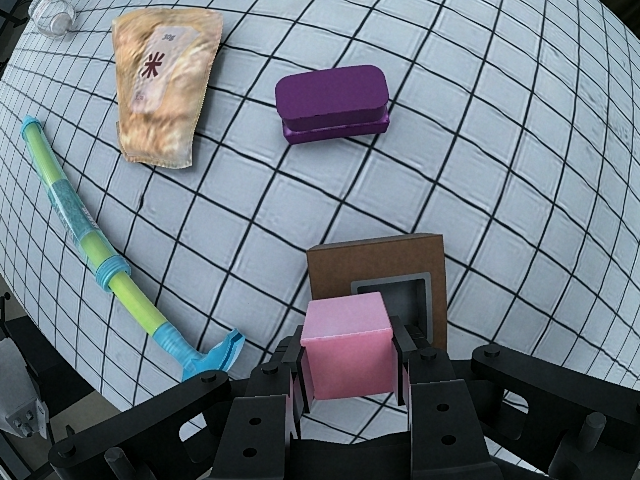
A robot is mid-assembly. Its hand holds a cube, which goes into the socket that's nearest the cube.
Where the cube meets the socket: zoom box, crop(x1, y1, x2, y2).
crop(210, 120, 500, 410)
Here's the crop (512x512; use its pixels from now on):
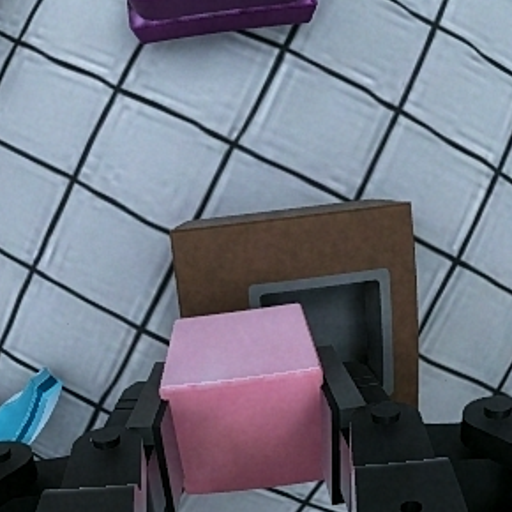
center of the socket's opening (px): (324, 343)
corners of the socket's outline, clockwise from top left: (259, 294), (379, 279), (383, 387), (269, 403)
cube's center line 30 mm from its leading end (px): (248, 433)
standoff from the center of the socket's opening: 6.1 mm
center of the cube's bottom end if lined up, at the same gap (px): (328, 350)
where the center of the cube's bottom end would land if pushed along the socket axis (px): (245, 355)

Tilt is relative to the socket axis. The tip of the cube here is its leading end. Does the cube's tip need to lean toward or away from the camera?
It needs to lean away from the camera.

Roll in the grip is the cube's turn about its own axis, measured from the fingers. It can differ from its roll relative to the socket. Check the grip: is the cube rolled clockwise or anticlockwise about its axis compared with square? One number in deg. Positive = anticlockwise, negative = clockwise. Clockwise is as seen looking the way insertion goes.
2
